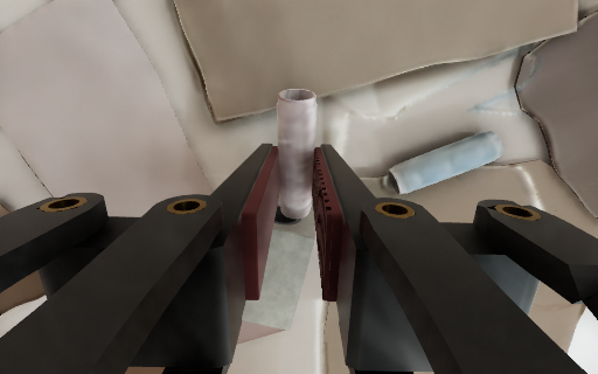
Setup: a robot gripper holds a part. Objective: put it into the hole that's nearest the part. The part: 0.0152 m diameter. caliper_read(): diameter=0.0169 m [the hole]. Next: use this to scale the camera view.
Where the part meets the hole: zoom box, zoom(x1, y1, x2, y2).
zoom(210, 70, 390, 250)
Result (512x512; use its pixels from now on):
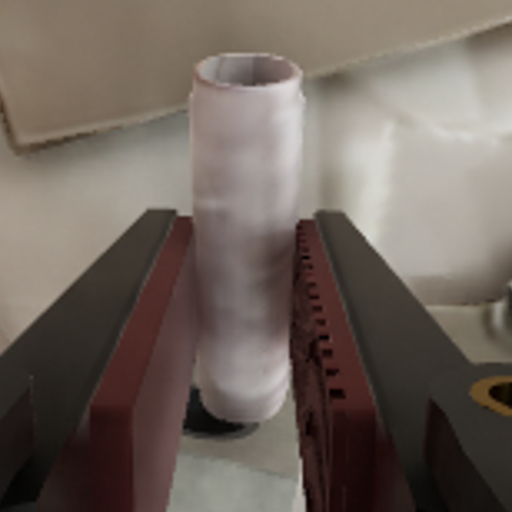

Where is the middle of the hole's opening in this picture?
(199, 409)

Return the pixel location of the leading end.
(243, 396)

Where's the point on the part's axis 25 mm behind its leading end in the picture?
(244, 267)

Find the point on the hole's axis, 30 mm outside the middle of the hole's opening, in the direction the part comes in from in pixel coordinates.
(237, 238)

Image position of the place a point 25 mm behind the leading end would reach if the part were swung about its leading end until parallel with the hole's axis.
(277, 254)

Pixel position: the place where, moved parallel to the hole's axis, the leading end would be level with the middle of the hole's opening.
(238, 417)

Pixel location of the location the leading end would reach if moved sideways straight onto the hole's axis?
(204, 388)

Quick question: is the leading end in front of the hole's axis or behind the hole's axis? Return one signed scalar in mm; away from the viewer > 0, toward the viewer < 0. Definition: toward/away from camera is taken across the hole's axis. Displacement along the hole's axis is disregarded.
0.4

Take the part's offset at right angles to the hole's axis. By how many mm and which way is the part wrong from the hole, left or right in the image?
6.6 mm right

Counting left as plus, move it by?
6.6 mm

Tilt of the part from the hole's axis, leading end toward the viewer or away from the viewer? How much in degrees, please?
16.4 deg away

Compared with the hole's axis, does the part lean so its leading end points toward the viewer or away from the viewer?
away

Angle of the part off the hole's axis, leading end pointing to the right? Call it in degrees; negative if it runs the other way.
10.2

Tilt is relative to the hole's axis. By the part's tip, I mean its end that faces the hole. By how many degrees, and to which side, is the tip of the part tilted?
10.2° to the right
